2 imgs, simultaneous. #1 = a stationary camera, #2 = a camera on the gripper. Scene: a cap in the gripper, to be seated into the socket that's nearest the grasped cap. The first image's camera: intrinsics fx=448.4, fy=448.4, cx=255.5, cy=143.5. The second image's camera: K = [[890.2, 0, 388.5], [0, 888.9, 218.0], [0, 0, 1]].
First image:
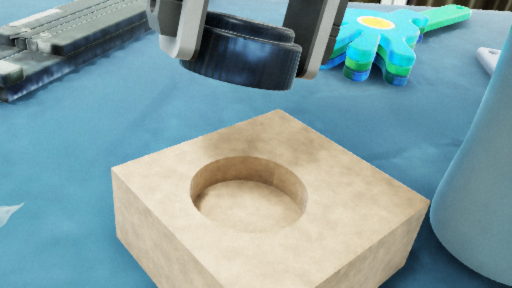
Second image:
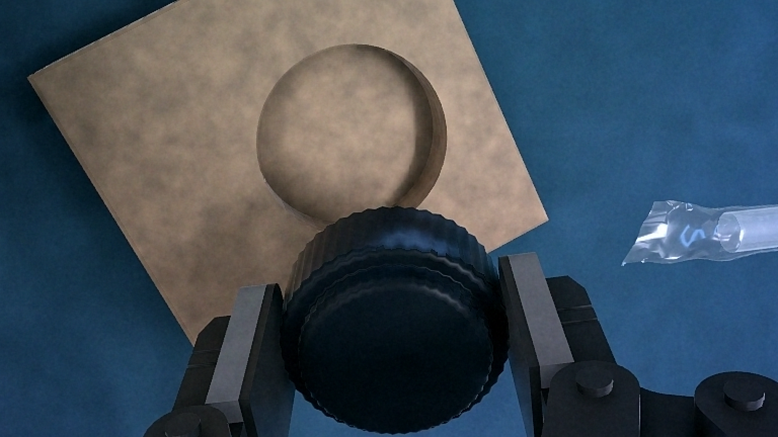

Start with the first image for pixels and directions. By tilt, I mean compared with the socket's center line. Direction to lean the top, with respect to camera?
Toward the camera.
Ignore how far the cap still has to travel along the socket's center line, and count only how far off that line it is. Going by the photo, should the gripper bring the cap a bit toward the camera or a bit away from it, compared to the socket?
A bit toward the camera, 23.6 mm.
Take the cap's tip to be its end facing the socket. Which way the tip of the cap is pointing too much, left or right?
It points too much to the left.
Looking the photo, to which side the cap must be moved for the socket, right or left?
Right
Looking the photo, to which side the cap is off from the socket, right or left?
Left
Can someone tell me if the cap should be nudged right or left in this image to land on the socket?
It should be nudged right.
